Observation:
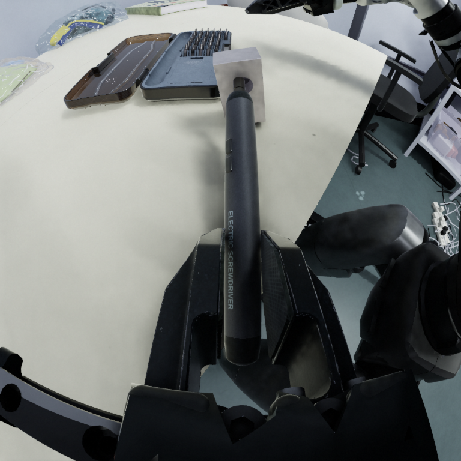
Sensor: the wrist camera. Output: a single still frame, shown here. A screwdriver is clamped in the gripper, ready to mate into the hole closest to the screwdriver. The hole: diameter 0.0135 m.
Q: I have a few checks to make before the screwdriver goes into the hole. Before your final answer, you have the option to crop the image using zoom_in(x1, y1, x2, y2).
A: zoom_in(170, 40, 270, 140)
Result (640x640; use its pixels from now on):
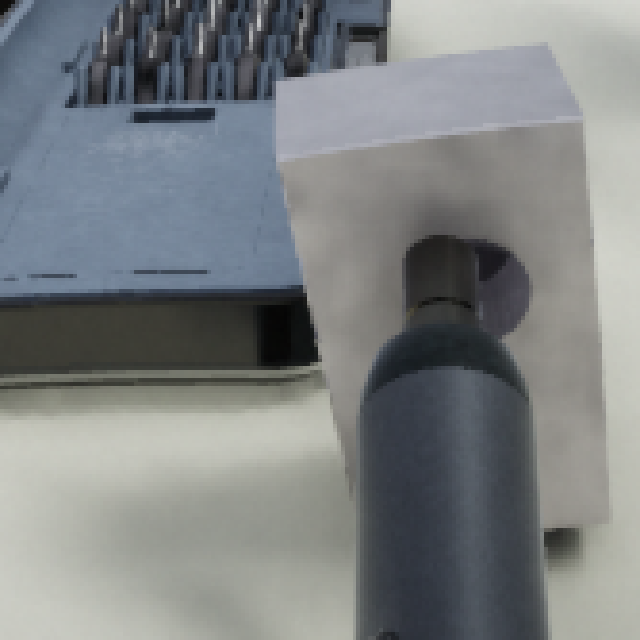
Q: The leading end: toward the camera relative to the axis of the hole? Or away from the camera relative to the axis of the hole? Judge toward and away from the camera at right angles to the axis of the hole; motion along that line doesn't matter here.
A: Toward
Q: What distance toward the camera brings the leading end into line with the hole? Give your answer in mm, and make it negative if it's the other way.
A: -6
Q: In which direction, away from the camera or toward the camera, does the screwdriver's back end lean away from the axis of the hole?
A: Away
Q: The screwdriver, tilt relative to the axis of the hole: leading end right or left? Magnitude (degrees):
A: Right, 6°
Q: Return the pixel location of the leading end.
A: [440, 260]
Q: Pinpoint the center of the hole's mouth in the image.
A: [466, 294]
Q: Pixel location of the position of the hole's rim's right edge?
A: [531, 283]
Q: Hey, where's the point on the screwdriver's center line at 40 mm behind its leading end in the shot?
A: [449, 555]
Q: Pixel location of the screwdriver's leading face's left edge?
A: [402, 264]
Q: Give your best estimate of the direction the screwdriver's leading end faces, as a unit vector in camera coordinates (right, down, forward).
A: [0.00, -0.98, 0.21]
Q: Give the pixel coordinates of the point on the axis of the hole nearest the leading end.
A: [468, 302]
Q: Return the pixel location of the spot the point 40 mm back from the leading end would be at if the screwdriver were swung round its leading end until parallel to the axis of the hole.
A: [483, 473]
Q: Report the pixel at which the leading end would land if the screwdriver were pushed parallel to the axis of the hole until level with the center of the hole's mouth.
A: [439, 252]
